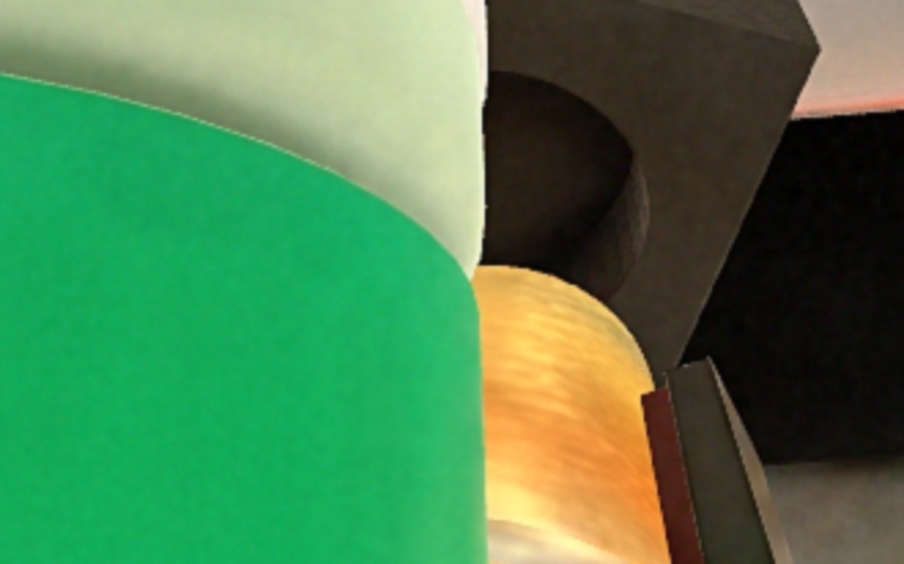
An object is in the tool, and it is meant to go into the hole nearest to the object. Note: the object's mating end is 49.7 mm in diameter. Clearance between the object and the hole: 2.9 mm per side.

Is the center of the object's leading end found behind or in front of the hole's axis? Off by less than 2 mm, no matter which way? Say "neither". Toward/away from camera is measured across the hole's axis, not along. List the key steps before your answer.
Leading end at (496,404), hole at (484,221)
Gap along the axis ≈ 40.4 mm
Pushed straight in, it lands at (494,244)
Its miss has a component of 23.6 px away from the viewer
Scale that way ≈ 4.89 px/mm
Offset = 23.6 / 4.89 = 4.8 mm
Final answer: Behind

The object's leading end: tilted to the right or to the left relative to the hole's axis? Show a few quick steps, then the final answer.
Leading end at (496,404)
10 mm back along its center line: (491,441)
If it were straight, that would be at (496,453)
The difference has a component of 5.2 px to the left
At about 7.24 px/mm, that's 5.2 / 7.24 = 0.7 mm
Its tail end leans asin(0.7 / 10) = 4° that way, so its leading end points to the right
Final answer: Right

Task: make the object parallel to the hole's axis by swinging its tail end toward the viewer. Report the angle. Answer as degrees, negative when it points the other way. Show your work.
If it were straight, the object would be seen about 42° from end-on
It's seen about 31° from end-on
Its tail end leans 42 - 31 = 11° toward the viewer, so its leading end points away from the viewer
Final answer: -11
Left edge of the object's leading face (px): (339,399)
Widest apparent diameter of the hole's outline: 332 px
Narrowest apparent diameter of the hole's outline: 276 px
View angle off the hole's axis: 34 degrees
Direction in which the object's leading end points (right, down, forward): [0.01, -0.47, 0.88]
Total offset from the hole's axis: 5.2 mm
